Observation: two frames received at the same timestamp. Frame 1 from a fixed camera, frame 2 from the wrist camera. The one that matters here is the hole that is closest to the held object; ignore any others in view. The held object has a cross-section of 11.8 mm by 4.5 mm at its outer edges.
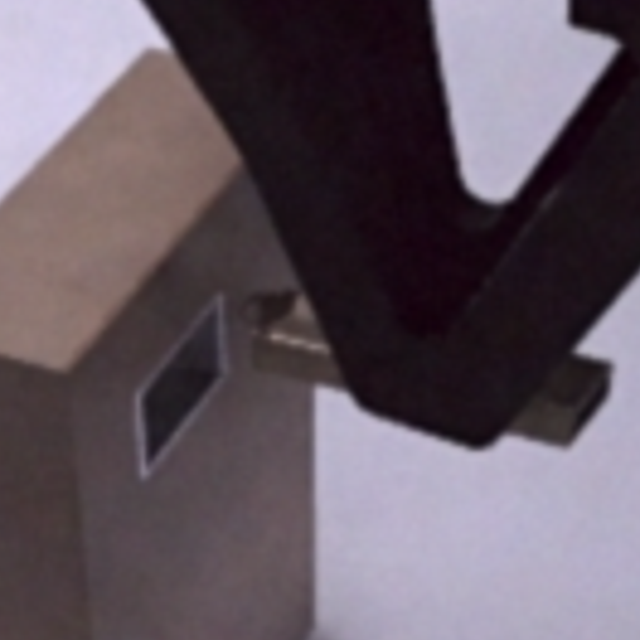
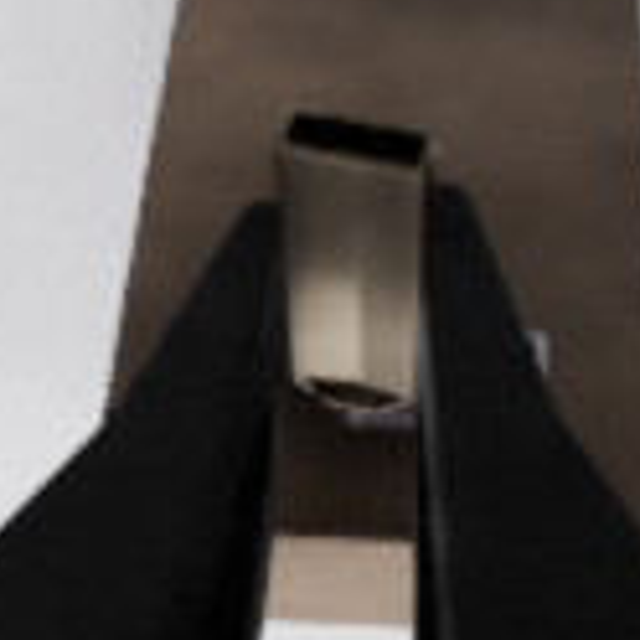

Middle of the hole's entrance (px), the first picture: (182,385)
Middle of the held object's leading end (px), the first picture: (242,319)
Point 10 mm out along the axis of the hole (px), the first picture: (269,408)
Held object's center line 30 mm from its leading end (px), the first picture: (517,387)
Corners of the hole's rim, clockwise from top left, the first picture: (218,298), (221,375), (145,472), (140,394)
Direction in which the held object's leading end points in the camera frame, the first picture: [-0.83, -0.27, 0.49]
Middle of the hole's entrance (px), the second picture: (446,379)
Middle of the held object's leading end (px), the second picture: (358,391)
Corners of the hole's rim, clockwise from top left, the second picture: (358,331), (536,337), (536,428), (352,421)
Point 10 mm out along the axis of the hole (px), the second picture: (450,322)
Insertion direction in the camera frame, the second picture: [0.02, 0.61, 0.79]
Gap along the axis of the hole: 3 mm
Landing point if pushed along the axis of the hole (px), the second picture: (358,407)
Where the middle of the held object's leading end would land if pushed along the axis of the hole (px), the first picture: (216,313)
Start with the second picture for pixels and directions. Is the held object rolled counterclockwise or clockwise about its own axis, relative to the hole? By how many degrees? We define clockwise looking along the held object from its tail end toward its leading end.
Clockwise, 10°
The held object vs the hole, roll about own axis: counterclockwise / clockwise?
Clockwise
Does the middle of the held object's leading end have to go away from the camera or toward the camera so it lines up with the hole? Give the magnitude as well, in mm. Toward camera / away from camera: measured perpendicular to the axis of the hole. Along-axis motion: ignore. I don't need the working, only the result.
Away, 3 mm
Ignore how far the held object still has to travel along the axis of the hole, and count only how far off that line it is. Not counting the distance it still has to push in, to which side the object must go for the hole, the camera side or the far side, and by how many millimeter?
To the far side, 3 mm.
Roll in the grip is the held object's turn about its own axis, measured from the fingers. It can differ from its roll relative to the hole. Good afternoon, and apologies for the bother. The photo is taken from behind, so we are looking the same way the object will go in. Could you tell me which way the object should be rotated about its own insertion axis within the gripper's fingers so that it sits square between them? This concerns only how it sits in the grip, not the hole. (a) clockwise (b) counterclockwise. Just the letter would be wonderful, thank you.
b
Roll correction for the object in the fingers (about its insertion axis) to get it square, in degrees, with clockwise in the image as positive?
-11°
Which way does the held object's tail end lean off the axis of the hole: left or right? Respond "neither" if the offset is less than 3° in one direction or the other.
neither
